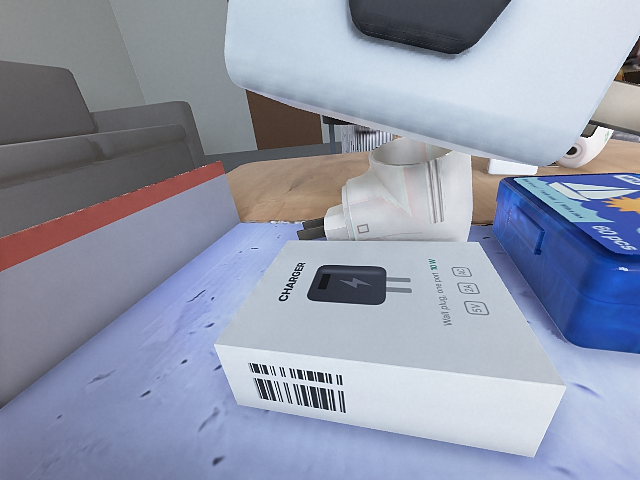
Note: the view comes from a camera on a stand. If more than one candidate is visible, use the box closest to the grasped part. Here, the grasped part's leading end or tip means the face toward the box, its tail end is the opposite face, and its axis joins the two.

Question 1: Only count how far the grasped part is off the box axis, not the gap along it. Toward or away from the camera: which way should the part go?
Away from the camera
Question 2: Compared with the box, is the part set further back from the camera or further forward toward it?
Further forward
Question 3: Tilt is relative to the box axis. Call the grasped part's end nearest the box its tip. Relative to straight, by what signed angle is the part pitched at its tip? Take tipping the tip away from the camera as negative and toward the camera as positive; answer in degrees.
+7°
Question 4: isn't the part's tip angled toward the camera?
yes
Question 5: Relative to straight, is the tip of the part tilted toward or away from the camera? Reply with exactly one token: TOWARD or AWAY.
TOWARD
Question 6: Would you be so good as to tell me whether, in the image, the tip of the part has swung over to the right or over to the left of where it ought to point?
It has swung 19° over to the left.
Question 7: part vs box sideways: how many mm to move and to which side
3 mm, left
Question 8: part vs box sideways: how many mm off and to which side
3 mm, right
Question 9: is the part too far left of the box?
no
